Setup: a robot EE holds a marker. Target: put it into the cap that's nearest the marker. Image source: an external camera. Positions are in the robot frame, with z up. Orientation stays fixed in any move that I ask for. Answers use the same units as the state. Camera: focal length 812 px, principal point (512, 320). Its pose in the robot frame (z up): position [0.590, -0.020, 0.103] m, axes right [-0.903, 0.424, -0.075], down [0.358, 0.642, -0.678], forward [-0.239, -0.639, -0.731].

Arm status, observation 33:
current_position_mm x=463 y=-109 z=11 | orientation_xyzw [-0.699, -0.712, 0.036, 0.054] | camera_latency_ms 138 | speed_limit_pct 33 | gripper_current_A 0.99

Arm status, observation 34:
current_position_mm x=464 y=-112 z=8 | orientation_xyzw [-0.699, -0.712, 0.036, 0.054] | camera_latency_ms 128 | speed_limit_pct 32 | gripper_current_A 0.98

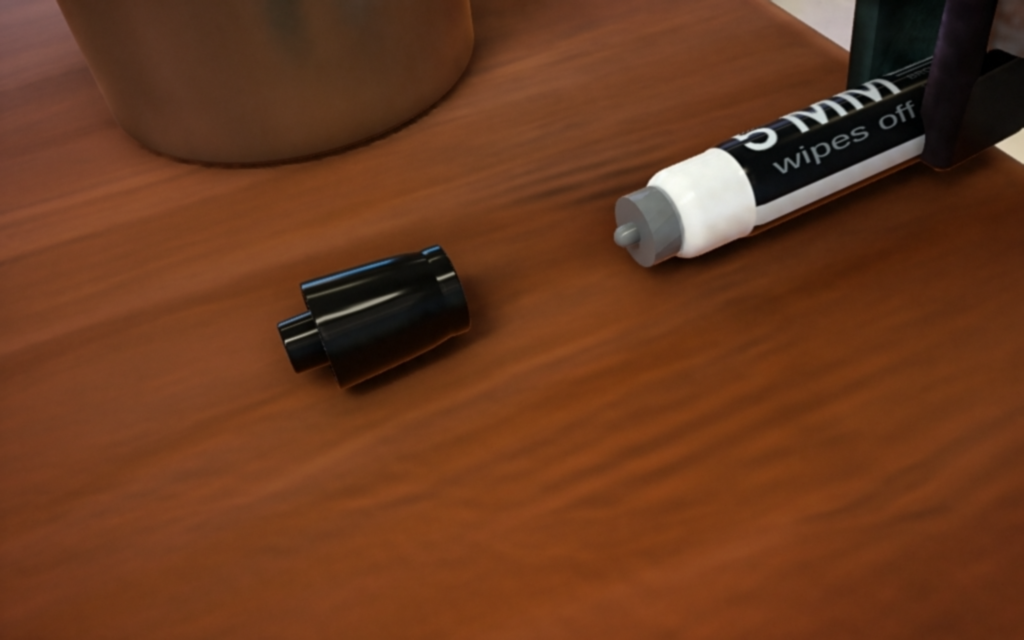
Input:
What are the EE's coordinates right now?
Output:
x=464 y=-112 z=8
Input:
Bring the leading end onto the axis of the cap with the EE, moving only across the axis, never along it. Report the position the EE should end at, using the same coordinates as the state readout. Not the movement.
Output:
x=464 y=-115 z=8
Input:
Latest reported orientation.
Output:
[-0.699, -0.712, 0.036, 0.054]
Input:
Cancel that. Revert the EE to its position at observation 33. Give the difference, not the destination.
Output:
x=-1 y=3 z=3
